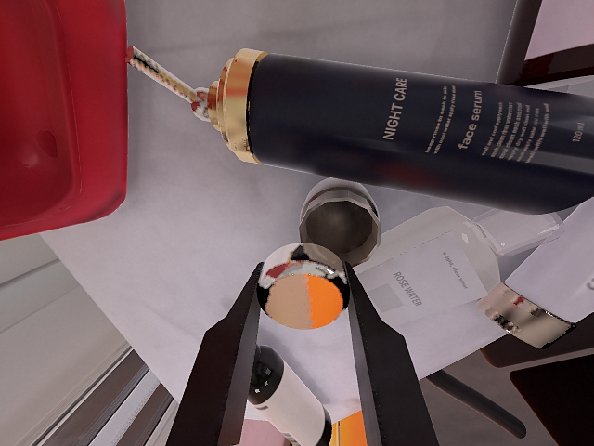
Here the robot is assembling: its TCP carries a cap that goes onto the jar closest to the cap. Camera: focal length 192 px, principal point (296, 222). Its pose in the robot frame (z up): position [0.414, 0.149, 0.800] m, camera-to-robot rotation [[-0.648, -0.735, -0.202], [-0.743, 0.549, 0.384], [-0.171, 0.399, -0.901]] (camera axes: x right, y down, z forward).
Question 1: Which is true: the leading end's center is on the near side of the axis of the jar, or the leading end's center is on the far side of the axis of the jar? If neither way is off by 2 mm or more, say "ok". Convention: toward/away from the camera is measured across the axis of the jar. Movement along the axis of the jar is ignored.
Far side

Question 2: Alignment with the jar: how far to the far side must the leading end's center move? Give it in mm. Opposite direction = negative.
-21.8

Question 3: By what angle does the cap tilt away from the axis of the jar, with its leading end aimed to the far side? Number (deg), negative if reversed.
-3.7

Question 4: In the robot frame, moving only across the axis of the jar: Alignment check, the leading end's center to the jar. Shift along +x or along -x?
+x

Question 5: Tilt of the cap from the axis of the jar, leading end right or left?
Left

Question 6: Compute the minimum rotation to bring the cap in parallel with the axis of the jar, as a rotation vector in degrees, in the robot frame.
[-3, 8, 0]

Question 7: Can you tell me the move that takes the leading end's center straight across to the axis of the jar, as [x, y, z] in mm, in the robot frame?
[6.2, -25.1, 0.0]

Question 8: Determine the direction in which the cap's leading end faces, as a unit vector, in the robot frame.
[0.13, 0.05, -0.99]
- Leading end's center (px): (303, 277)
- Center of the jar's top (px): (338, 236)
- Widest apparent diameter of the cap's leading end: 84 px
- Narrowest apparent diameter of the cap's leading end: 63 px
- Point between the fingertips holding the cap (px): (303, 264)
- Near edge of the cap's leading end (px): (305, 242)
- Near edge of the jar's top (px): (344, 197)
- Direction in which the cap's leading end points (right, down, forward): [0.05, -0.47, 0.88]
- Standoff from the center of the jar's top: 5.1 mm
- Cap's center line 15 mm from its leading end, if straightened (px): (298, 302)
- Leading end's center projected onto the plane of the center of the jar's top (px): (304, 271)
